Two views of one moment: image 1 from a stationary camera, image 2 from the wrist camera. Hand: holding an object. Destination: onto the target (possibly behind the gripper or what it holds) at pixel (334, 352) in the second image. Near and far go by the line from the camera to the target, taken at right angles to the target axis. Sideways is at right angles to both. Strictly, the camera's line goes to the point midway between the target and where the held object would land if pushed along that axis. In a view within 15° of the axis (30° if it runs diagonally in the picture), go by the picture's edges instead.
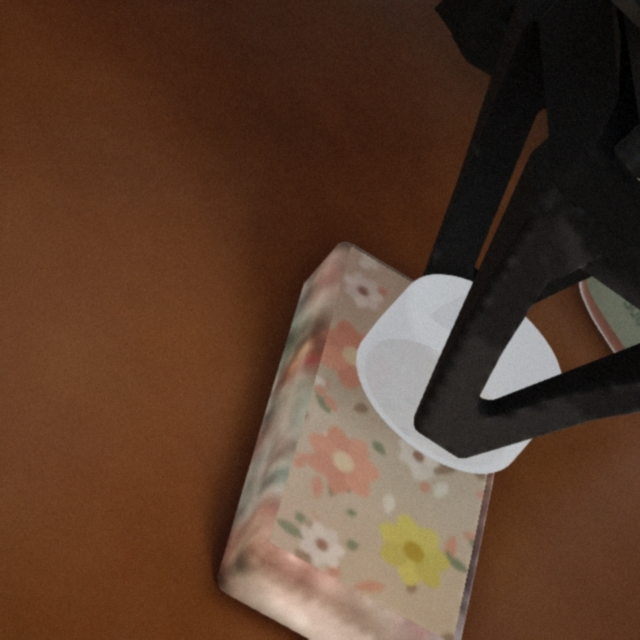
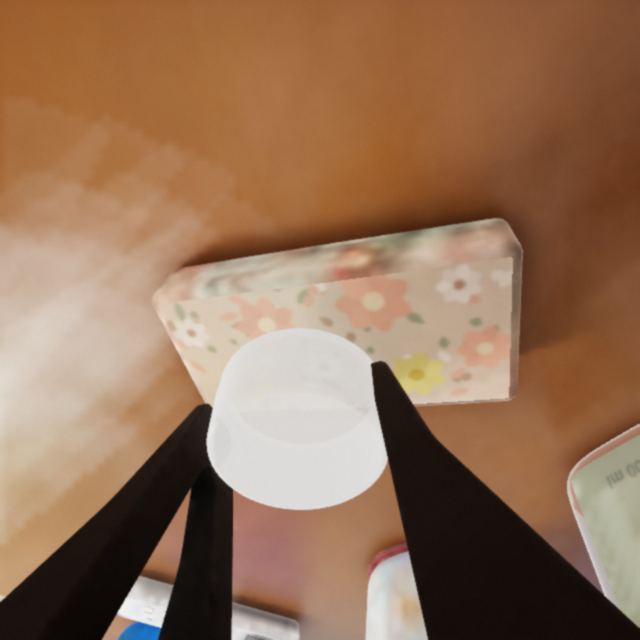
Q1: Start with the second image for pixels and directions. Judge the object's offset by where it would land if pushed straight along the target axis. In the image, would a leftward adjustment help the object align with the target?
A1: No
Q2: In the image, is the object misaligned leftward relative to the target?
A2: Yes
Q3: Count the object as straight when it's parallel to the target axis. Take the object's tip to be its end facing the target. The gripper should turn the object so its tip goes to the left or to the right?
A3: So the tip goes to the right.
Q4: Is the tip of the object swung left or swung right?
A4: It's swung left.
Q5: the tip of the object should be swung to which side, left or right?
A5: right
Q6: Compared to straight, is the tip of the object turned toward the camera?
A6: No
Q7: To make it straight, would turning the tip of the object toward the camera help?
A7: Yes
